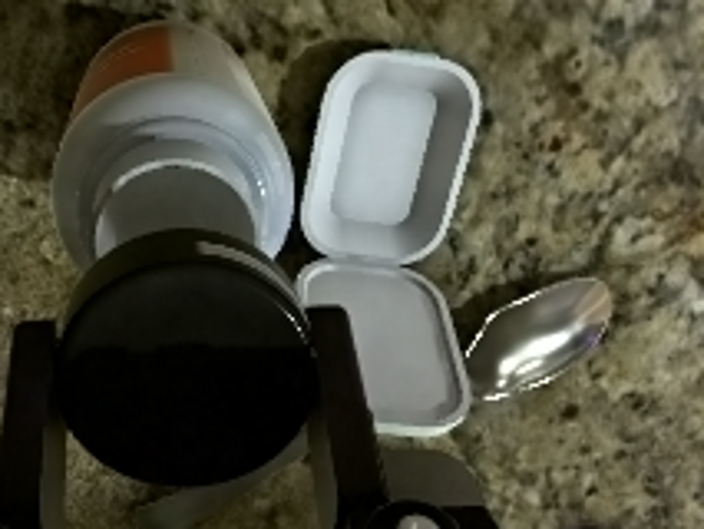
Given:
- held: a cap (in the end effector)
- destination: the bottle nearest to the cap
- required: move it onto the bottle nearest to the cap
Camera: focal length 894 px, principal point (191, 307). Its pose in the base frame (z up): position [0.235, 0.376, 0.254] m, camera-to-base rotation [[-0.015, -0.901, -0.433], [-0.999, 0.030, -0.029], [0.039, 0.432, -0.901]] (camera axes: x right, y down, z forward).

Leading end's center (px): (184, 339)
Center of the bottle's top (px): (175, 243)
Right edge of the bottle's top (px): (263, 237)
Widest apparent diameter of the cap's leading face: 244 px
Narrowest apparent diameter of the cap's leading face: 212 px
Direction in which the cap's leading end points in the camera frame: [-0.04, -0.46, 0.89]
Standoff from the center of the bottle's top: 21.8 mm
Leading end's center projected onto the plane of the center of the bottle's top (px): (180, 285)
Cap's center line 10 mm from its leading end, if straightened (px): (186, 370)
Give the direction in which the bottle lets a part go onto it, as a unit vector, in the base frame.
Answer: [0.00, 0.00, -1.00]
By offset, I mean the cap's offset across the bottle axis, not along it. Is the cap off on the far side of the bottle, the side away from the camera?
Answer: Yes
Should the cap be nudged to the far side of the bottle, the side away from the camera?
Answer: No
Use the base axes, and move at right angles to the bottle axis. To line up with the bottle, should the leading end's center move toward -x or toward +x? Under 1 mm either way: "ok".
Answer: +x
